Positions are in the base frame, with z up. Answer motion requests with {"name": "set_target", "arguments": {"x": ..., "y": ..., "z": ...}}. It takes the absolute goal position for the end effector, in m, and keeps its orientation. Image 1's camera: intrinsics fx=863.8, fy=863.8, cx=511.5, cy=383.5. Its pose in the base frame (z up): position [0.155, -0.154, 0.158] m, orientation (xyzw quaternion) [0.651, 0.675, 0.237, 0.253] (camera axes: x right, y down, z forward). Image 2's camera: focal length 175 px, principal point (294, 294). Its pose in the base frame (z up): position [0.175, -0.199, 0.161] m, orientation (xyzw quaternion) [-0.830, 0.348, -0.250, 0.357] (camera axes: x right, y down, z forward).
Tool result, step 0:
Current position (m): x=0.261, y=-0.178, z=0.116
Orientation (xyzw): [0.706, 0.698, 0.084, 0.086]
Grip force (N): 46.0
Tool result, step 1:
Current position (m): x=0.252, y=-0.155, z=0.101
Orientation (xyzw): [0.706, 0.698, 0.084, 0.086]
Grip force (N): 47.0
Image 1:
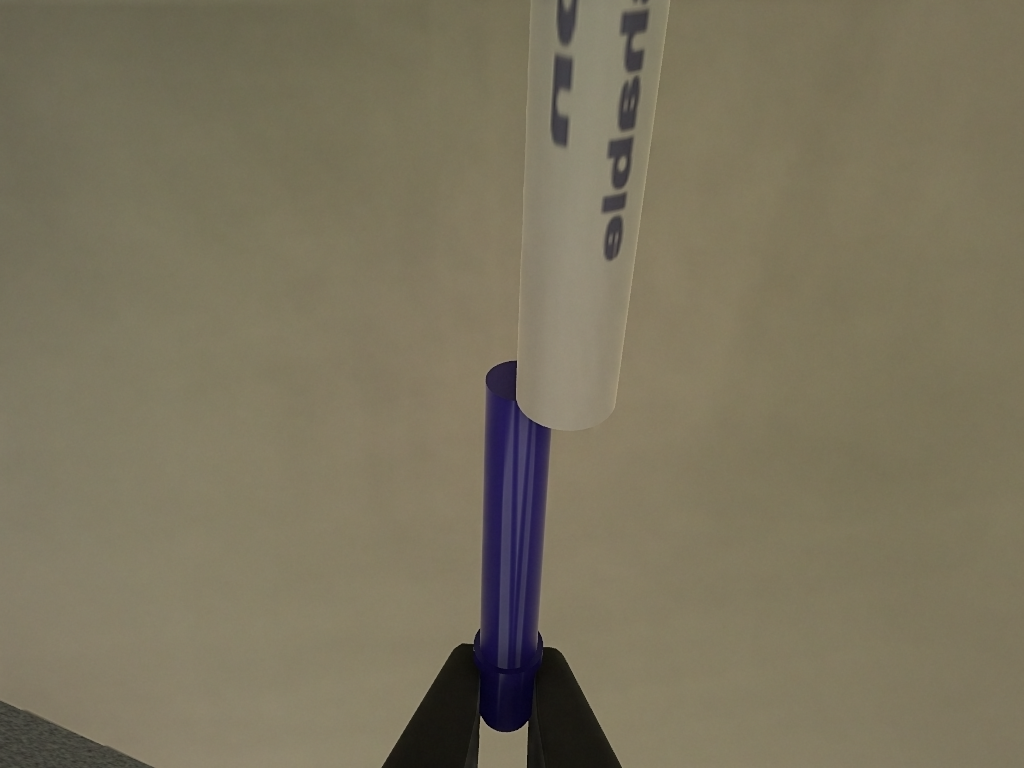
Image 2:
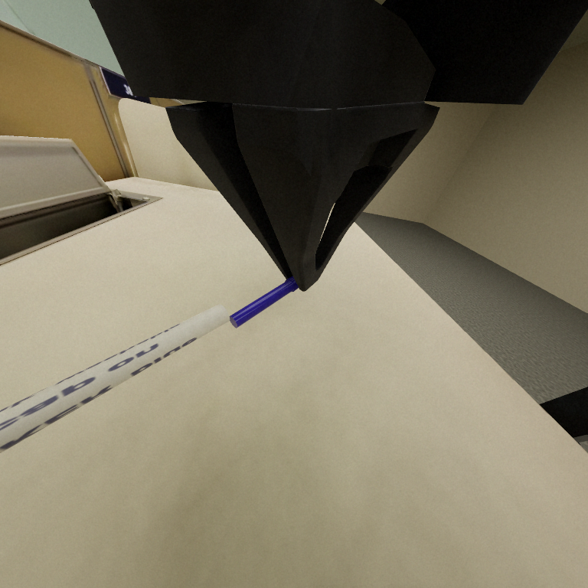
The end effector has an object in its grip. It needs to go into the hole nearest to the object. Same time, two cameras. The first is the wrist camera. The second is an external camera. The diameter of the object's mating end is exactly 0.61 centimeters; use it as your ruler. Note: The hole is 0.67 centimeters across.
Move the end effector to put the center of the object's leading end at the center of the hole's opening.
{"name": "set_target", "arguments": {"x": 0.250, "y": -0.151, "z": 0.105}}
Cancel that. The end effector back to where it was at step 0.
{"name": "set_target", "arguments": {"x": 0.261, "y": -0.178, "z": 0.116}}
